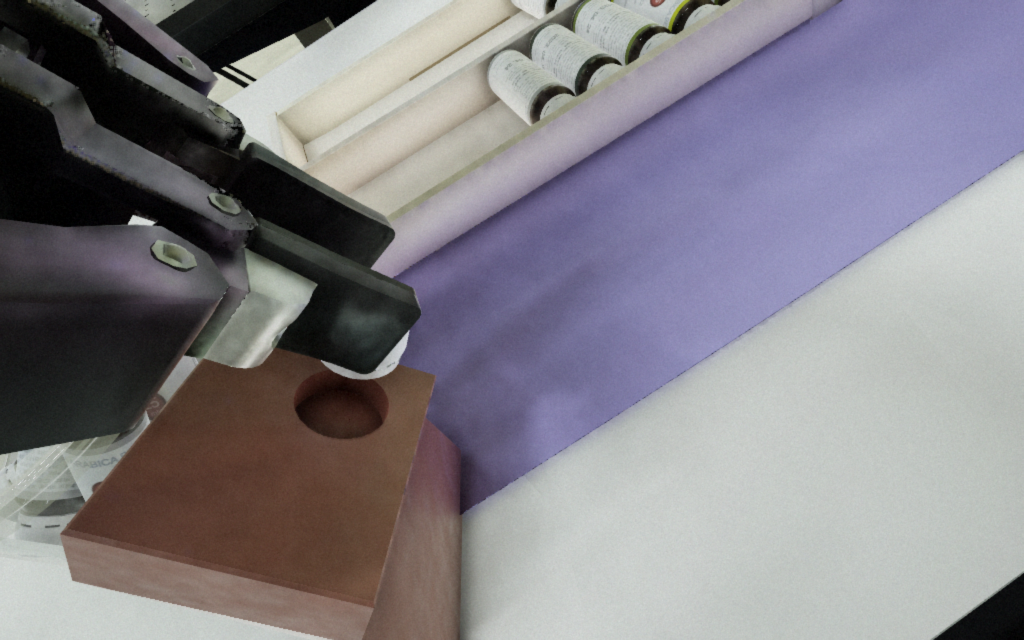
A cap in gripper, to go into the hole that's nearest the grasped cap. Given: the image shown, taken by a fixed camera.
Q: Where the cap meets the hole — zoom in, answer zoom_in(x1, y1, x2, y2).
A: zoom_in(270, 290, 440, 460)
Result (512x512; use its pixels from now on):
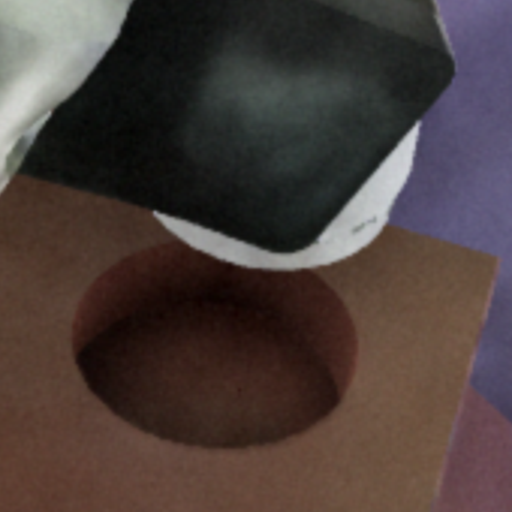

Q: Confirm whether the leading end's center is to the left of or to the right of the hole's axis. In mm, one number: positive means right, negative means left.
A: 1.3

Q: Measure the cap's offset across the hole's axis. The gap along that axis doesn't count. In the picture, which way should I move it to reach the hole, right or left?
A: left

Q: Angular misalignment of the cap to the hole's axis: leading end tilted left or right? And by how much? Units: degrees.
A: 1.3 deg right

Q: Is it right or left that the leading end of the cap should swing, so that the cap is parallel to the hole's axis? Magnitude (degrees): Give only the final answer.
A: 1.3 deg left

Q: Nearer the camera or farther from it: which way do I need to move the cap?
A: Nearer the camera.

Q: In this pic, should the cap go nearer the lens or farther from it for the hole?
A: Nearer
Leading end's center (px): (269, 182)
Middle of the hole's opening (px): (219, 337)
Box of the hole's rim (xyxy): [72, 239, 358, 448]
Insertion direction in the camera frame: [-0.32, 0.76, 0.57]
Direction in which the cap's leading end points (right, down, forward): [-0.30, 0.76, 0.58]
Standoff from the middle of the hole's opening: 9.8 mm
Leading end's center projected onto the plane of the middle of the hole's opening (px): (251, 263)
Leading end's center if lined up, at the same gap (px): (237, 255)
